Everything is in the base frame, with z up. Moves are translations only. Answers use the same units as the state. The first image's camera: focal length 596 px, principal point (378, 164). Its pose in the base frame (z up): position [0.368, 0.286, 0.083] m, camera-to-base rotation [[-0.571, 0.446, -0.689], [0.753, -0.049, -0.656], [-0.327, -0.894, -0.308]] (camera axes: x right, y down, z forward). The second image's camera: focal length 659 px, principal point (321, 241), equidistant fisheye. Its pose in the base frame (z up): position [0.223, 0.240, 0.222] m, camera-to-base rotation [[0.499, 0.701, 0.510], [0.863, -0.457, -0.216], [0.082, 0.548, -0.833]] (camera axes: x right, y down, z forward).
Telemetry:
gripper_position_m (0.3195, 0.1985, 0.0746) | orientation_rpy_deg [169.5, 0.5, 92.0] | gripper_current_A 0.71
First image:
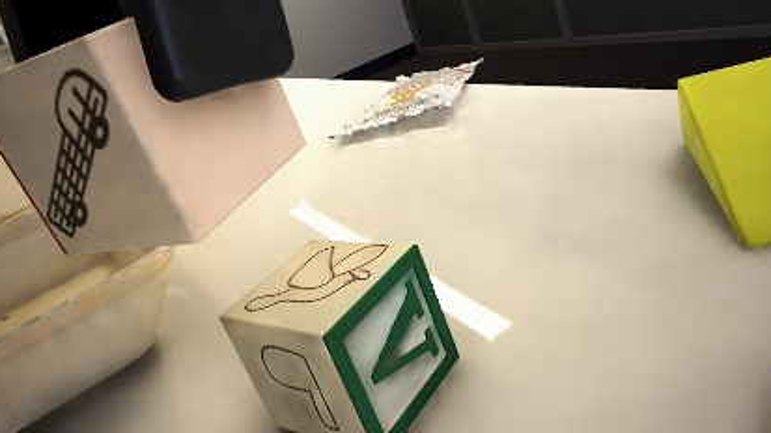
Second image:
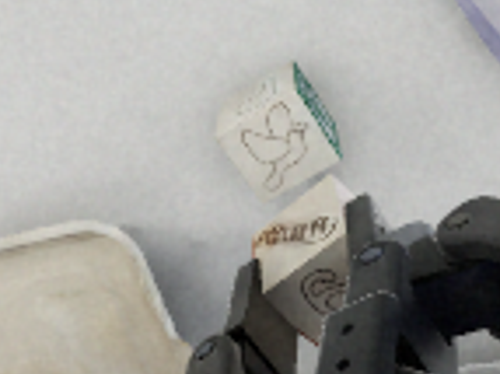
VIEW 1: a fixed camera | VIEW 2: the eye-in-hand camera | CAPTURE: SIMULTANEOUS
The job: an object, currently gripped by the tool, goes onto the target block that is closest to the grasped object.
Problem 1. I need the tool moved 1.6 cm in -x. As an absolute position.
(0.3035, 0.1985, 0.0746)

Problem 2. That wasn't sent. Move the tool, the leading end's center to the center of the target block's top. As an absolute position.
(0.3011, 0.1961, 0.0458)
